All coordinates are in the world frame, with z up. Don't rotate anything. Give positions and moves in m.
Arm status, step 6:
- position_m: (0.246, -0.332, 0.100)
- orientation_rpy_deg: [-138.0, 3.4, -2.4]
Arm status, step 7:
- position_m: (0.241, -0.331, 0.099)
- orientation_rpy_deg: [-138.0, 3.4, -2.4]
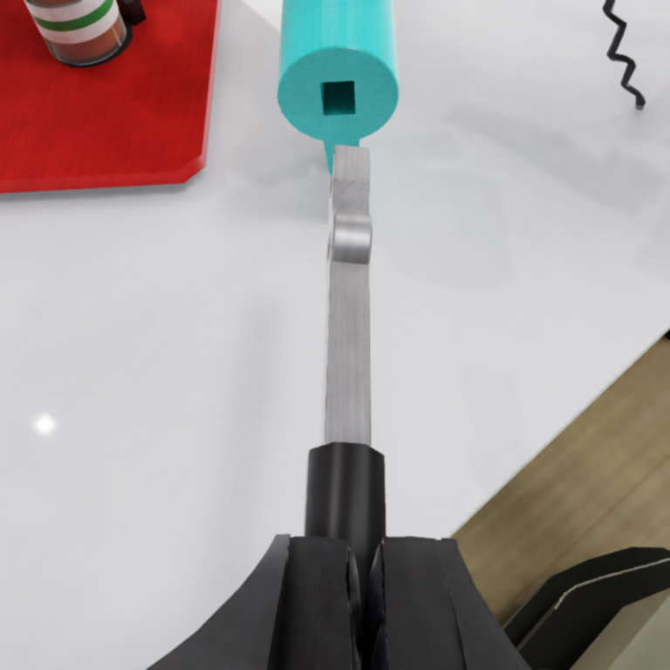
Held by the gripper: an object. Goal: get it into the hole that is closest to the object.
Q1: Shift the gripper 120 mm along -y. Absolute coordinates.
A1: (0.241, -0.451, 0.099)

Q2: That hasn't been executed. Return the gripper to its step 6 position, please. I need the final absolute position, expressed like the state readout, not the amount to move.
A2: (0.246, -0.332, 0.100)
